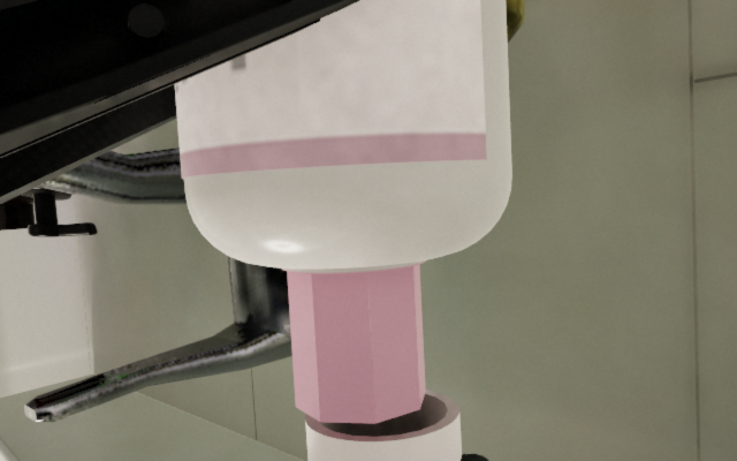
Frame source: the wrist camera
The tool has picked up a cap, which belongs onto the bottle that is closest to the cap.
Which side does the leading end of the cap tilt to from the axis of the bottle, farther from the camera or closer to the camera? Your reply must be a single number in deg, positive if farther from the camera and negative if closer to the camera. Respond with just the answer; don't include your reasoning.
+1

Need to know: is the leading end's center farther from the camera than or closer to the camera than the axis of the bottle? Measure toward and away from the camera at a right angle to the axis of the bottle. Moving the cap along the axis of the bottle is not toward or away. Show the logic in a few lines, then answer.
Leading end at (382, 410), bottle at (362, 399)
Gap along the axis ≈ 4.7 mm
Pushed straight on, it lands at (380, 381)
Its miss has a component of 17.2 px farther from the camera
Scale that way ≈ 2.26 px/mm
Offset = 17.2 / 2.26 = 7.6 mm
So: Farther

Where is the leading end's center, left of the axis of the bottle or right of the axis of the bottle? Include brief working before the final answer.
Leading end at (382, 410), bottle at (362, 399)
Gap along the axis ≈ 4.7 mm
Pushed straight on, it lands at (380, 381)
Its miss has a component of 19.1 px right
Scale that way ≈ 6.81 px/mm
Offset = 19.1 / 6.81 = 2.8 mm
So: Right

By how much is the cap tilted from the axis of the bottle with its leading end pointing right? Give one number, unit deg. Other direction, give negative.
0
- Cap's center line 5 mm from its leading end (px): (384, 442)
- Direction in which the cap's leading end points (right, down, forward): [-0.06, -1.00, -0.05]
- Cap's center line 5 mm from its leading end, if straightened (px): (383, 442)
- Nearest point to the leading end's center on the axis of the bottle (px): (364, 431)
